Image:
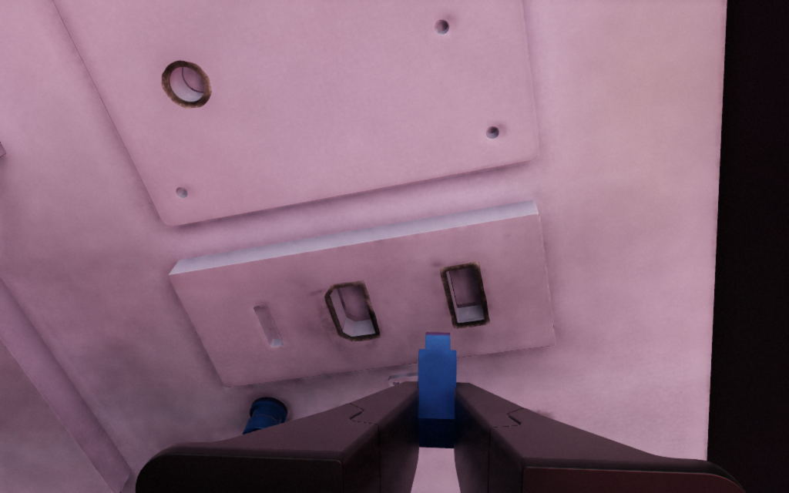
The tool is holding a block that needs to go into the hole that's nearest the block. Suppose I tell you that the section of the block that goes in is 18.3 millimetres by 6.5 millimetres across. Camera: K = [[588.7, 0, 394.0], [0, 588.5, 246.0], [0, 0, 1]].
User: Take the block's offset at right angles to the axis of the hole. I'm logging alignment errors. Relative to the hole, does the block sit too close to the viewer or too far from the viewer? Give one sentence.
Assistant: It sits too far from the viewer.

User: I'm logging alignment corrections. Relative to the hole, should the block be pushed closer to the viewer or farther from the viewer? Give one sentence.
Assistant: It should be pushed closer to the viewer.

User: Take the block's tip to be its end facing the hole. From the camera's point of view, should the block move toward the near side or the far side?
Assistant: Toward the near side.

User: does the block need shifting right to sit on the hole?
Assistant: yes

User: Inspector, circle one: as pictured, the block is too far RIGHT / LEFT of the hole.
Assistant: Left

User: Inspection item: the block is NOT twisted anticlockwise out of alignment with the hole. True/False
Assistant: True
